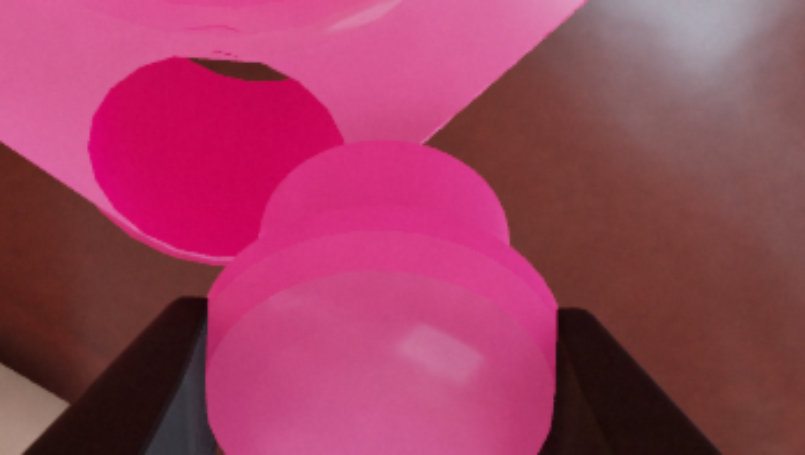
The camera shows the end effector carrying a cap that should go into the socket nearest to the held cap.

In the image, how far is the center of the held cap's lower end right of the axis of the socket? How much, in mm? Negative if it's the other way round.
16

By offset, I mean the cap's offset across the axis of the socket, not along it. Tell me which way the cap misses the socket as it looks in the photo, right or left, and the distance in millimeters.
Right, 16 millimeters

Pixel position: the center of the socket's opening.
[218, 158]

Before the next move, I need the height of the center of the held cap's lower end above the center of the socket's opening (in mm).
9

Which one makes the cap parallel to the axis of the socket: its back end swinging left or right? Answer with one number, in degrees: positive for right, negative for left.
0

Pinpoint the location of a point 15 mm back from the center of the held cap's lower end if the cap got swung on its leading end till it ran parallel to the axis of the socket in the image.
[378, 361]

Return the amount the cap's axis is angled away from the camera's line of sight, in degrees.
39

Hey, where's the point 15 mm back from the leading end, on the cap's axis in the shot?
[380, 359]

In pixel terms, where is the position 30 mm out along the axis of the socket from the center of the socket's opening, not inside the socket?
[169, 392]

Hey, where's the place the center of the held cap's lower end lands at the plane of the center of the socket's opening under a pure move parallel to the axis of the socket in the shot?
[387, 180]

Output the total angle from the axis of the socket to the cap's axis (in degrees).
1
